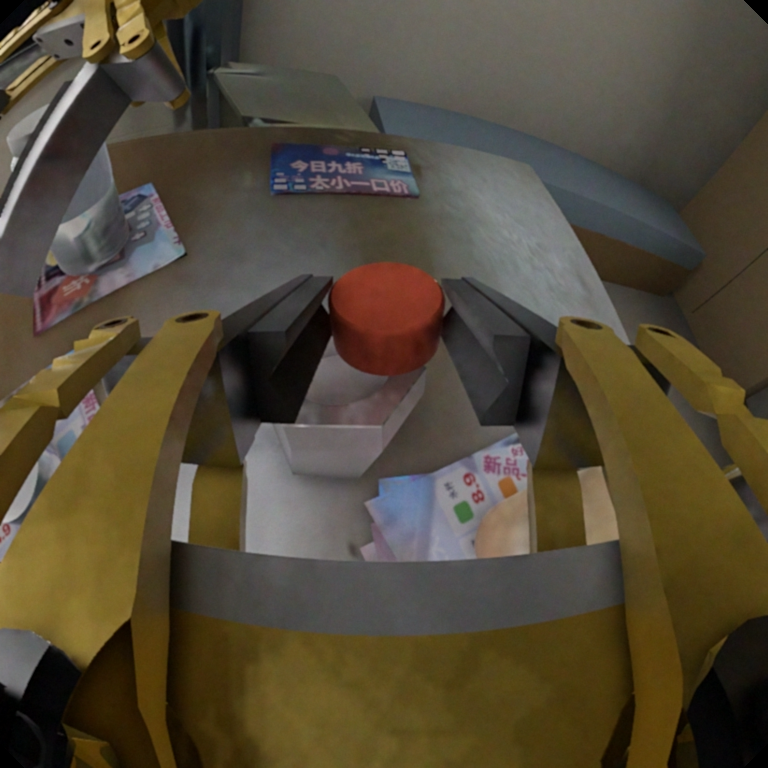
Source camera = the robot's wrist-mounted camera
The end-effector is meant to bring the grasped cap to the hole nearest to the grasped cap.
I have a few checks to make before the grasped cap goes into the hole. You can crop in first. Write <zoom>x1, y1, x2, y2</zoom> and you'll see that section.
<zoom>220, 220, 580, 580</zoom>
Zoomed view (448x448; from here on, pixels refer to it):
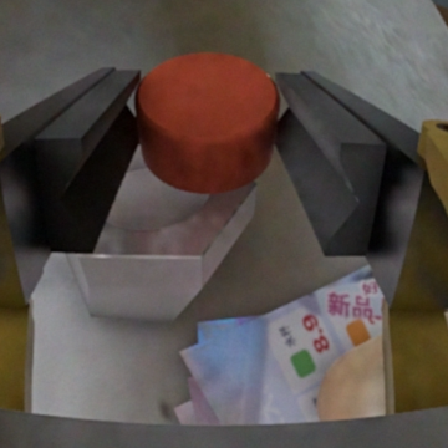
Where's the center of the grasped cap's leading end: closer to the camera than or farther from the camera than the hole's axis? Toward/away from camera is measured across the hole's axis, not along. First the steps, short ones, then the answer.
Leading end at [207, 142], hole at [148, 182]
Gap along the axis ≈ 20.8 mm
Pushed straight in, it lands at [207, 192]
Its miss has a component of 13.3 px closer to the camera
Scale that way ≈ 2.04 px/mm
Offset = 13.3 / 2.04 = 6.5 mm
So: Closer
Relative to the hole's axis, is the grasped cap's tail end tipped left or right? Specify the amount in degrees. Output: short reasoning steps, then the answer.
Leading end at [207, 142]
20 mm back along its center line: [207, 89]
If it were straight, that would be at [207, 84]
The difference has a component of 0.8 px left
At about 3.67 px/mm, that's 0.8 / 3.67 = 0.2 mm
Its tail end leans asin(0.2 / 20) = 1° that way, so its leading end points right
So: Left, 1°
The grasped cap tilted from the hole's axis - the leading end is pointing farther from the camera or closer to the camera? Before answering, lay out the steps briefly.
Leading end at [207, 142]
20 mm back along its center line: [207, 89]
If it were straight, that would be at [207, 84]
The difference has a component of 4.6 px closer to the camera
At about 1.88 px/mm, that's 4.6 / 1.88 = 2.4 mm
Its tail end leans asin(2.4 / 20) = 7° that way, so its leading end points farther from the camera
So: Farther
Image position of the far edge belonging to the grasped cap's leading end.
[201, 100]
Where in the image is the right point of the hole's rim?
[211, 178]
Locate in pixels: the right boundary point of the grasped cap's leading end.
[272, 138]
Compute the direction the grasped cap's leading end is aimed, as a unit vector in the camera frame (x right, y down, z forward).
[0.00, 0.61, 0.79]
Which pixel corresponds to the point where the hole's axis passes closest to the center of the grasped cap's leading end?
[142, 133]
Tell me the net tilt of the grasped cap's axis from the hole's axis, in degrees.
7°
